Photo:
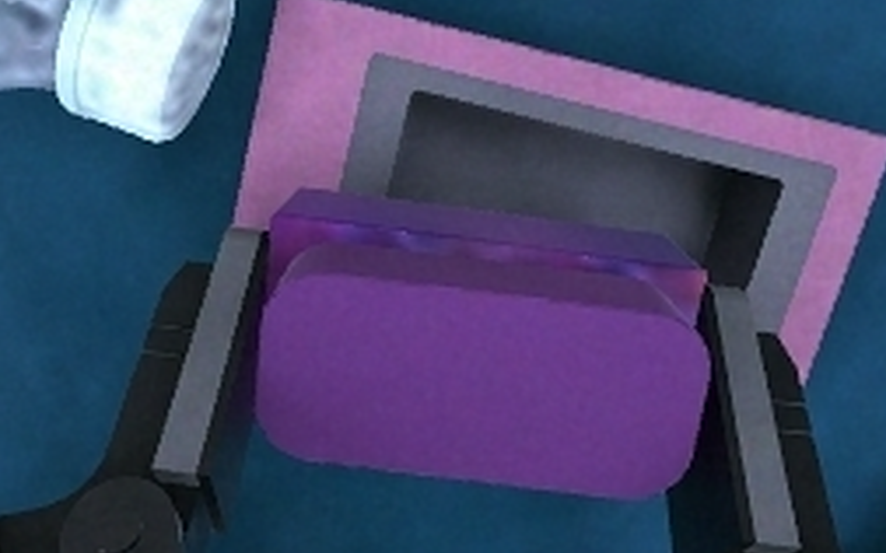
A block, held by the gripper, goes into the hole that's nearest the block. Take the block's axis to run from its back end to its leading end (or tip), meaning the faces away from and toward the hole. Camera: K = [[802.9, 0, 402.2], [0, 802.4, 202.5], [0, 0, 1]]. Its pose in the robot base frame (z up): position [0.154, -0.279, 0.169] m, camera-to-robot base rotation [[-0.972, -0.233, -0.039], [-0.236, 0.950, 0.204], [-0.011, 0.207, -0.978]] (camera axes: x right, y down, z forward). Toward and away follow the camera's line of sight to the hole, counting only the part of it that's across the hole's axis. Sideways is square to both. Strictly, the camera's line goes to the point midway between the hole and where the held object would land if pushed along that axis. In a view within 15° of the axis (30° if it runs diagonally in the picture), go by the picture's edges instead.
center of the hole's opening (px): [571, 233]
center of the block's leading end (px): [468, 297]
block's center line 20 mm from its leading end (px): [476, 342]
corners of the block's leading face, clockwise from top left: [296, 184], [667, 233], [631, 404], [278, 358]
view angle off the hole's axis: 18 degrees
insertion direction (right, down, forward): [0.01, -0.21, 0.98]
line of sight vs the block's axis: 19 degrees
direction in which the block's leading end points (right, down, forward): [0.02, -0.21, 0.98]
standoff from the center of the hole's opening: 10.4 mm
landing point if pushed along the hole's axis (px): [464, 278]
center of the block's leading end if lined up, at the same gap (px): [583, 249]

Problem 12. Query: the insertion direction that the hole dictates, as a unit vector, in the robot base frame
[0.00, 0.00, -1.00]

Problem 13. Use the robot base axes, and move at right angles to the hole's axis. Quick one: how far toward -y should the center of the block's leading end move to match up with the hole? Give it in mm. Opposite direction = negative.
+12.7

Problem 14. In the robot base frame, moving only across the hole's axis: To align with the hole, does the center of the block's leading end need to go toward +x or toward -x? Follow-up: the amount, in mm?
16.4 mm -x

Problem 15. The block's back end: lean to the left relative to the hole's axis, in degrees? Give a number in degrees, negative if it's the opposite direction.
+1

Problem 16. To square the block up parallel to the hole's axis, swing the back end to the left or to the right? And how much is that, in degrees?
1 degree right

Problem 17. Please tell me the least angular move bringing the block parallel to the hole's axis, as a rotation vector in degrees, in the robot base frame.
[0, -1, 0]

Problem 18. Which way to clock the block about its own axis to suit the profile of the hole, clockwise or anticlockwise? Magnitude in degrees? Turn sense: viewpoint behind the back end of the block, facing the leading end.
6 degrees clockwise

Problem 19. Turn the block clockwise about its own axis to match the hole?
yes
